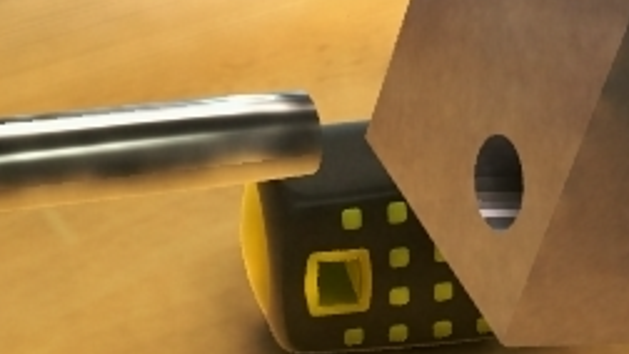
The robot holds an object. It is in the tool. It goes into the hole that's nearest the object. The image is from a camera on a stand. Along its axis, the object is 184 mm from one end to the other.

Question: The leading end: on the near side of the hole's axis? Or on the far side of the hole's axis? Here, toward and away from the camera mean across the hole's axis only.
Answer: far side

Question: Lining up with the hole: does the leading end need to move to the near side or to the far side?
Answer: near side

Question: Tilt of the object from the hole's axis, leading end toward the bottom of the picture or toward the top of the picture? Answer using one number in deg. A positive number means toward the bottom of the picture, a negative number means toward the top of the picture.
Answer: -6

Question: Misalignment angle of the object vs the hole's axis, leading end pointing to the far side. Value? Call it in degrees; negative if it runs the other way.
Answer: -4

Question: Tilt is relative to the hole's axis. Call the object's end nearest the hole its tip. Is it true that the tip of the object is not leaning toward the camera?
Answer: No
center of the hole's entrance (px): (498, 182)
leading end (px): (306, 132)
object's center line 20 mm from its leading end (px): (95, 151)
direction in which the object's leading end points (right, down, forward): [0.91, -0.09, 0.40]
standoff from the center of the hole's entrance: 18.7 mm
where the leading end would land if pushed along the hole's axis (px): (481, 138)
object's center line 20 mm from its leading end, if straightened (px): (99, 126)
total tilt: 7 degrees
